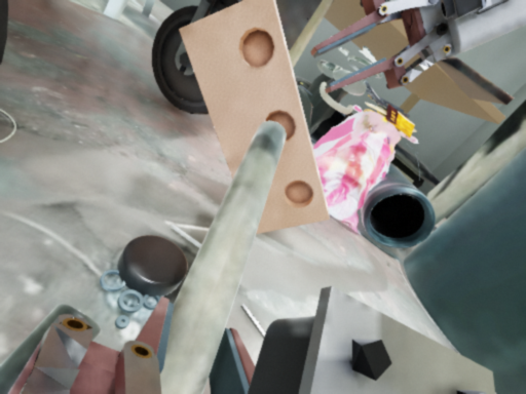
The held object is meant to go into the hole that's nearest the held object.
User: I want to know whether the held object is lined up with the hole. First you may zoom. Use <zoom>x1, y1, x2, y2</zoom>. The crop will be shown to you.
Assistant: <zoom>180, 70, 340, 230</zoom>
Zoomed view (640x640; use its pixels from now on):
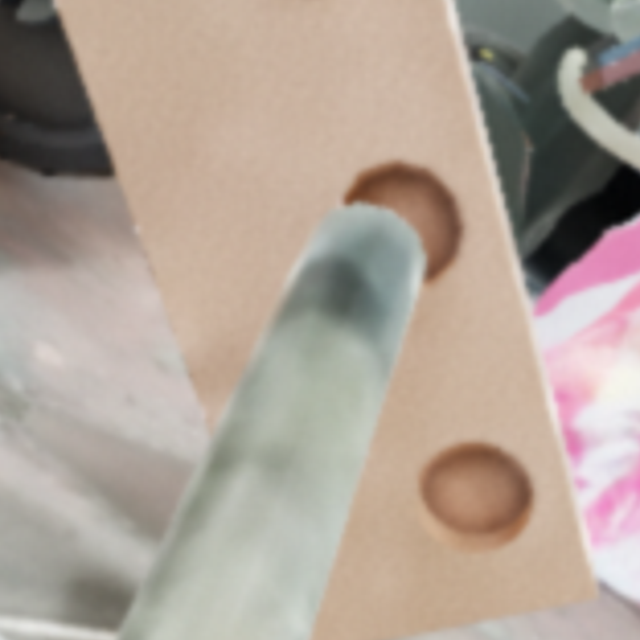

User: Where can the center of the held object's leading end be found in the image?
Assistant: [368, 253]

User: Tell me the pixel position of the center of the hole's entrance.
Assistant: [396, 230]

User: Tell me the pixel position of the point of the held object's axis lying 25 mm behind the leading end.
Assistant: [340, 317]

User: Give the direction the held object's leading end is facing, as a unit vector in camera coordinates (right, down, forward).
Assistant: [0.26, -0.71, 0.66]

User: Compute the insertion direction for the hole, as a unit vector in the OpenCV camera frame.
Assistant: [0.17, -0.37, 0.91]

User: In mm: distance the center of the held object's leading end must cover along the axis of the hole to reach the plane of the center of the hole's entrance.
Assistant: Can't tell exactly from nearly end-on: roughly 20 to 50 mm. A look from the side would help.

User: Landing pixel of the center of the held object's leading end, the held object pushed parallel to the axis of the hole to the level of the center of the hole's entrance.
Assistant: [385, 233]

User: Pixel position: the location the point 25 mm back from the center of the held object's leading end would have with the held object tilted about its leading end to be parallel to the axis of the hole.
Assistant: [352, 272]

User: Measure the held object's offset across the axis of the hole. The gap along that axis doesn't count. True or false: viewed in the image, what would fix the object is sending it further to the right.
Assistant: True

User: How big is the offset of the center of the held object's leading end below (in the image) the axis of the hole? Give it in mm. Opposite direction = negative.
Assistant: 0.9

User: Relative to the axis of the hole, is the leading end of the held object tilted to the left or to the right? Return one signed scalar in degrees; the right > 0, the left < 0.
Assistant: 7

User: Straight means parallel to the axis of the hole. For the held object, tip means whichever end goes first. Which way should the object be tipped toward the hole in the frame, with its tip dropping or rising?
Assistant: dropping
